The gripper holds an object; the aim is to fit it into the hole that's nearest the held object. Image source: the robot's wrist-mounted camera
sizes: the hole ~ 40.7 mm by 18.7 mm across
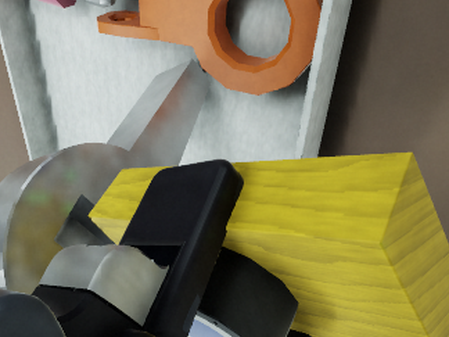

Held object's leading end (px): x=145, y=234
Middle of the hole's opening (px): x=109, y=250
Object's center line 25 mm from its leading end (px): x=207, y=242
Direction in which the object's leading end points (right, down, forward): [-0.64, 0.00, 0.77]
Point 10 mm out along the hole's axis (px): x=127, y=250
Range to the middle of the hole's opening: 15.2 cm
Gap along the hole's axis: 23.4 mm
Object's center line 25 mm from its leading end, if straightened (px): x=209, y=231
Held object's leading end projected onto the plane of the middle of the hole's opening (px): x=100, y=237
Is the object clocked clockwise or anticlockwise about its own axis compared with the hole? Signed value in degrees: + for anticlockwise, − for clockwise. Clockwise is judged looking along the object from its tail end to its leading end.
-3
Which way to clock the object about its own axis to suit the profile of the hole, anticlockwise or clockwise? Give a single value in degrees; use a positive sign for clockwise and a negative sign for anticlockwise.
-3
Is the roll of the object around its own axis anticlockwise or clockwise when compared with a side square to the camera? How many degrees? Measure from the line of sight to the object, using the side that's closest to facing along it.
32° clockwise
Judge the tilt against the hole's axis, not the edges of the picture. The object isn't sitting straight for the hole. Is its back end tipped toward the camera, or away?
Toward
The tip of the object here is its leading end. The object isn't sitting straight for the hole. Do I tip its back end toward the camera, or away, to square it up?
Away
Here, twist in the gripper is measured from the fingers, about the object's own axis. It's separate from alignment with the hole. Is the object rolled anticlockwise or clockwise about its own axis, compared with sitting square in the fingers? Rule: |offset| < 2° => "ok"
ok
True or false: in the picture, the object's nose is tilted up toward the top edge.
True
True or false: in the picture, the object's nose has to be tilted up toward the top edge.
False
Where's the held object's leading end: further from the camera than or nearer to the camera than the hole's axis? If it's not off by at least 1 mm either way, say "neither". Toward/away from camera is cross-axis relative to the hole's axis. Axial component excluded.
Nearer
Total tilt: 7°
